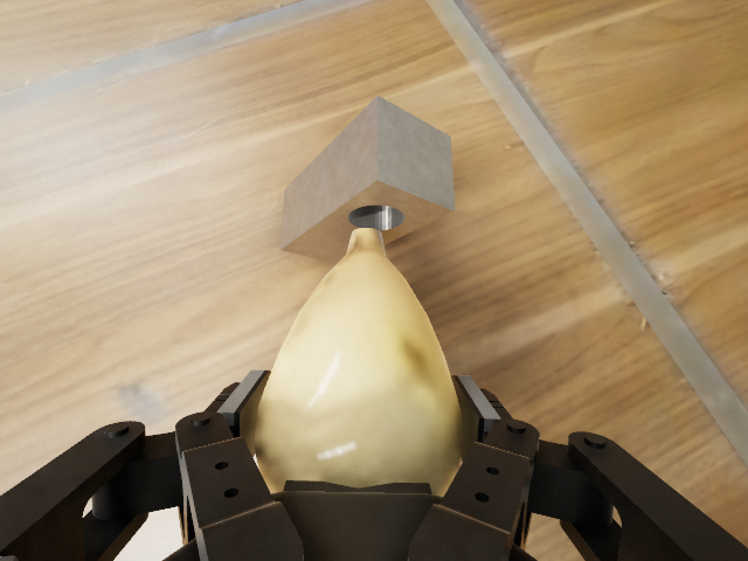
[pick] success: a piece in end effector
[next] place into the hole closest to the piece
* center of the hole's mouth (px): (376, 218)
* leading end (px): (366, 231)
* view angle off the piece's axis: 66 deg
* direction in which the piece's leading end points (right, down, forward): [0.03, -0.96, 0.29]
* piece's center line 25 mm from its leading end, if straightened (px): (366, 291)
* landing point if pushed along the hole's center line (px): (367, 216)
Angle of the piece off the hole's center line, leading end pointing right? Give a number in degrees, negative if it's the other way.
1
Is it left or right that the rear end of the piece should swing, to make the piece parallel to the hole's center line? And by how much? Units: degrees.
right, 1 deg
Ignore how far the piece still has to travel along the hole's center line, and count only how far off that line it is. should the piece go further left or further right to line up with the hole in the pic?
further right
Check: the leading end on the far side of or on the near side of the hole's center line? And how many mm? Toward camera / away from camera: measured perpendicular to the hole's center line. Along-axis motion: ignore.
near side, 1.6 mm
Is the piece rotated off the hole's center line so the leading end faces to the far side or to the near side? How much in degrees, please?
0 deg
